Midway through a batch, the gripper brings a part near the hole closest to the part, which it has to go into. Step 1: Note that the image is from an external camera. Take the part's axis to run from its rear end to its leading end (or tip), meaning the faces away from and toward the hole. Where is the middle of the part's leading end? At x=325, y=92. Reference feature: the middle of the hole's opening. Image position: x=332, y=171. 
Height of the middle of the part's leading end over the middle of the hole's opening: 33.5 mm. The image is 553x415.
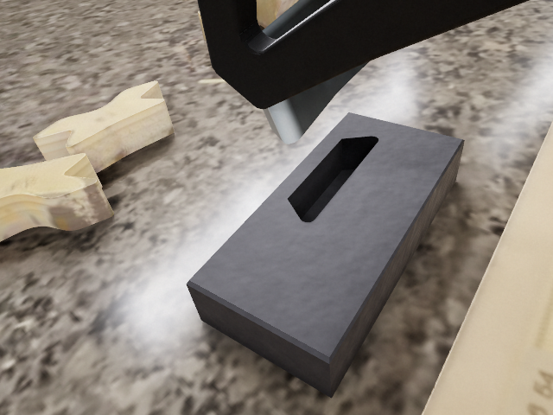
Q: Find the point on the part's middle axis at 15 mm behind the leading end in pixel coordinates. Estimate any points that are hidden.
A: x=305, y=35
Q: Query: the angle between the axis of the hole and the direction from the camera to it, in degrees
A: 51°
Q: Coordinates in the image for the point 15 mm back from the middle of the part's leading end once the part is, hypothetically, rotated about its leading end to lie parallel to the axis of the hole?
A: x=323, y=34
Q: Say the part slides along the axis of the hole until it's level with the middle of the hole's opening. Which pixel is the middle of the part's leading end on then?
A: x=329, y=189
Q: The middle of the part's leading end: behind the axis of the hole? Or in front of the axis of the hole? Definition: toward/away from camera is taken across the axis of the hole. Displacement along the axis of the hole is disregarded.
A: in front
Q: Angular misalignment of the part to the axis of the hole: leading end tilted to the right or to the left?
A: right
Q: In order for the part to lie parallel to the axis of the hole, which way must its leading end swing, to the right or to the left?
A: left
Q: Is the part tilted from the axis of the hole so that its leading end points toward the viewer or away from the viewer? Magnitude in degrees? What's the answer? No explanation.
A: toward, 7°
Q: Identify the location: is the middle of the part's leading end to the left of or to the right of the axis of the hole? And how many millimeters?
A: left, 1 mm
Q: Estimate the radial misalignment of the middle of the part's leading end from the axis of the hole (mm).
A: 9 mm
